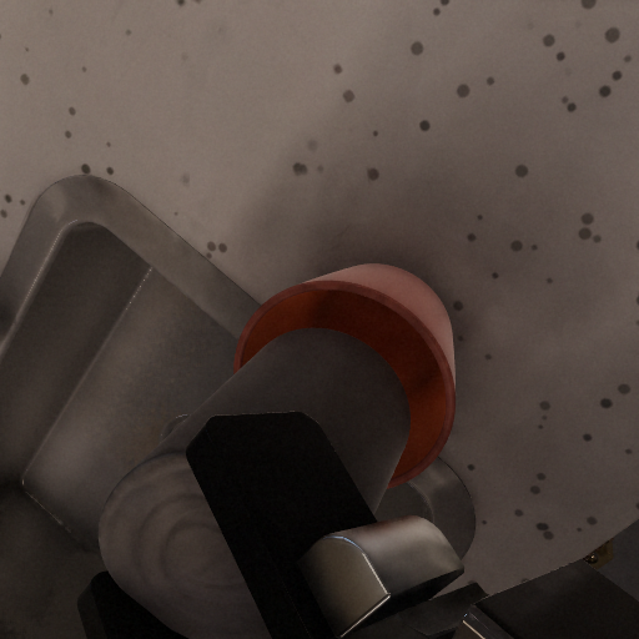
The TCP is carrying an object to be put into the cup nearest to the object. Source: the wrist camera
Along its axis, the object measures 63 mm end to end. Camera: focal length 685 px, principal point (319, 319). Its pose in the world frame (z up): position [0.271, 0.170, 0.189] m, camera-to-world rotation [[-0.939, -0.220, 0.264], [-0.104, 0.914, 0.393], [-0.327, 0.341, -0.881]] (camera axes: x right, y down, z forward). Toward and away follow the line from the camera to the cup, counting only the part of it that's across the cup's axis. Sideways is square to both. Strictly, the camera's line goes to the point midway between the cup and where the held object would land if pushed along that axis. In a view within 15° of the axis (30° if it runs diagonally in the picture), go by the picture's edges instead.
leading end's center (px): (325, 407)
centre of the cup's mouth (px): (338, 393)
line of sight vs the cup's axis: 32.0°
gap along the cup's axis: 3.9 mm
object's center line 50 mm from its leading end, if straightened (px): (239, 531)
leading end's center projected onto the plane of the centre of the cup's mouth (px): (330, 400)
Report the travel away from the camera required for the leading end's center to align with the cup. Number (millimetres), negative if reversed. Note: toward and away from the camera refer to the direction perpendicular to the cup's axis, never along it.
-3.2
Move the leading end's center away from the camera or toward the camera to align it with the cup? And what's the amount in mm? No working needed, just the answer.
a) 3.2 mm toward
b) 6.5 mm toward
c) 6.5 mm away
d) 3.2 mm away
a
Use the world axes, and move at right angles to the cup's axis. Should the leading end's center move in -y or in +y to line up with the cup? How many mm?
-y, 2.7 mm
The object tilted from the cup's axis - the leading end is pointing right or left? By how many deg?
right, 0.4°
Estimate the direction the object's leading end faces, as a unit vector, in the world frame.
[-0.01, 0.00, -1.00]
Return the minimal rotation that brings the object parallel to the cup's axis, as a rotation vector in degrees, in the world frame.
[0, 0, 0]
